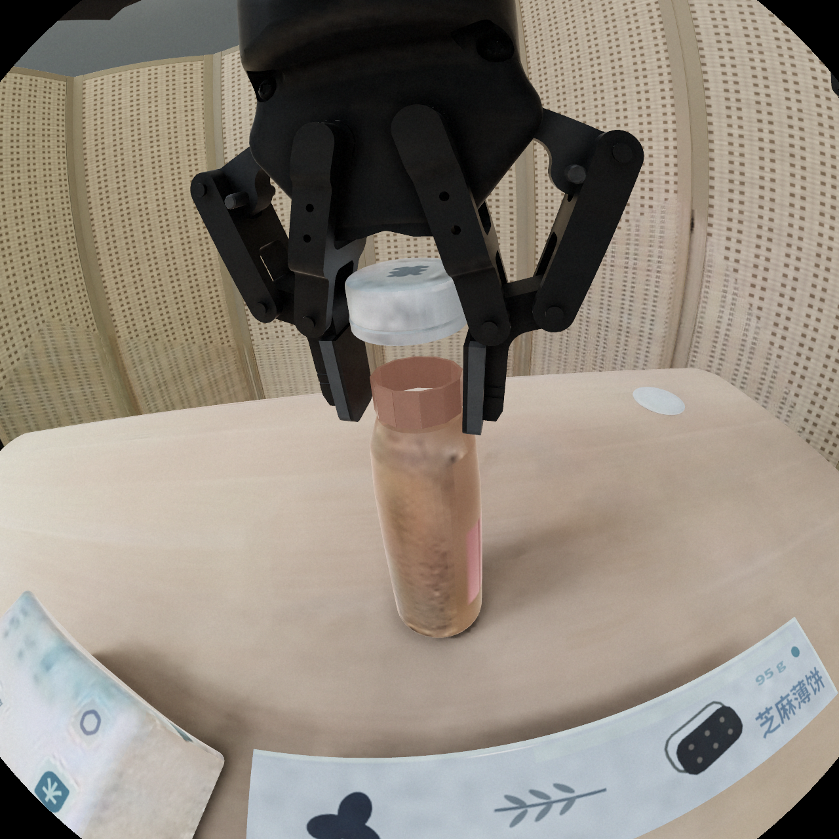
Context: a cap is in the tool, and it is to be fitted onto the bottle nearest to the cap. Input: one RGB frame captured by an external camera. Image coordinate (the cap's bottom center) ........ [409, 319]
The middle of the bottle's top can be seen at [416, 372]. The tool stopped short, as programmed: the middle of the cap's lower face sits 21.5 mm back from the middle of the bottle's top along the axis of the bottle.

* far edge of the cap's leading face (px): [408, 299]
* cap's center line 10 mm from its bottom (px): [406, 292]
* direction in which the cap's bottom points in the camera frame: [0.09, 0.78, 0.62]
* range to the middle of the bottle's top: 14.0 cm
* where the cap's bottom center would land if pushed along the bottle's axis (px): [413, 375]
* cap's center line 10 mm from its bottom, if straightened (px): [407, 291]

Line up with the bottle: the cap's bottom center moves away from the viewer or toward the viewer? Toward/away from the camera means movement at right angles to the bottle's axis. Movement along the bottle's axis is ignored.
away

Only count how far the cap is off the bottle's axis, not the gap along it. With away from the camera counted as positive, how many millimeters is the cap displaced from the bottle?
-3.0 mm

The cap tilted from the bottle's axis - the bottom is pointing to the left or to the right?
right

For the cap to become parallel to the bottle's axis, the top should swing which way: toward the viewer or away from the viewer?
away

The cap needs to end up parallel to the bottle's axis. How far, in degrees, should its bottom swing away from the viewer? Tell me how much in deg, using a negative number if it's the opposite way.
-8
